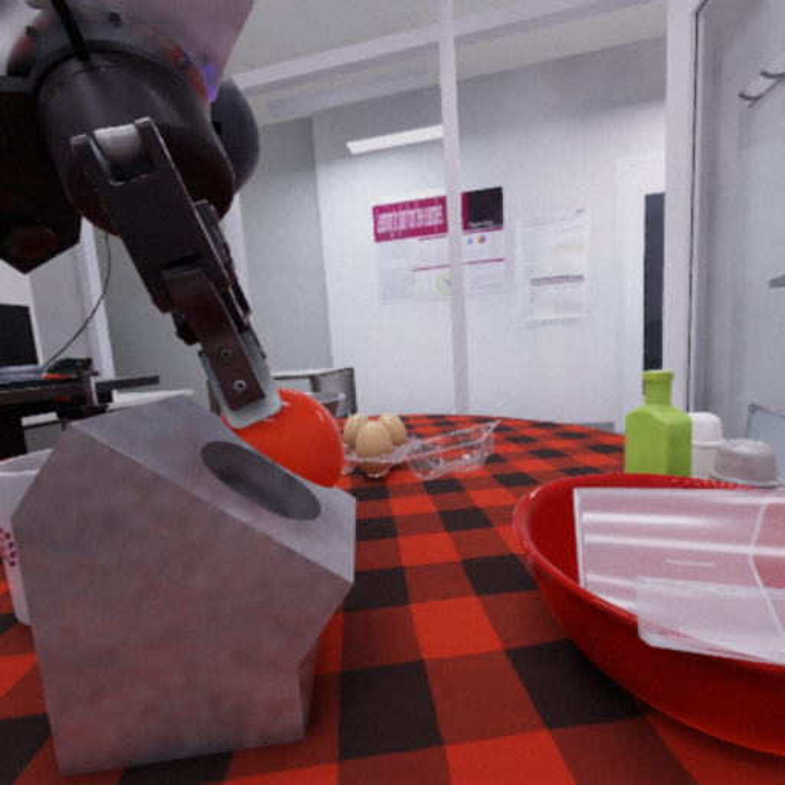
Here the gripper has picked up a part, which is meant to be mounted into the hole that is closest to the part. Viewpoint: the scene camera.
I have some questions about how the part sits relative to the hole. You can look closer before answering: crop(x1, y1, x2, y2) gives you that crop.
crop(170, 360, 380, 570)
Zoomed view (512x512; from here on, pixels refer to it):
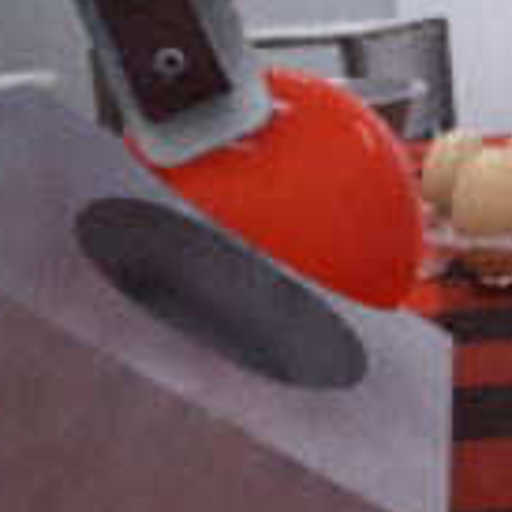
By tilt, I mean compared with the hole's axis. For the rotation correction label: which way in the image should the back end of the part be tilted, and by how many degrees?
Left, 2°
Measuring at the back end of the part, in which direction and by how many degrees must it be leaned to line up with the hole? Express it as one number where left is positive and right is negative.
+2°
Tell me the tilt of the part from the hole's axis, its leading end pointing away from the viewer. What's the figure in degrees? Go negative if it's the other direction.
-8
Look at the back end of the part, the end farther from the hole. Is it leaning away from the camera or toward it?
Away
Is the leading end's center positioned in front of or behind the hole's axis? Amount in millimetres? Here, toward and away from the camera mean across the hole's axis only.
In front, 2 mm
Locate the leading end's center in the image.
[263, 223]
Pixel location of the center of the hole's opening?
[228, 291]
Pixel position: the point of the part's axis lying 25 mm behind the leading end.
[341, 114]
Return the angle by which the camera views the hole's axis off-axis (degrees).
66°
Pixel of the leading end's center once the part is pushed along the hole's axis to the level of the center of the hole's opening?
[219, 291]
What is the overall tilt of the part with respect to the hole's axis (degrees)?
8°
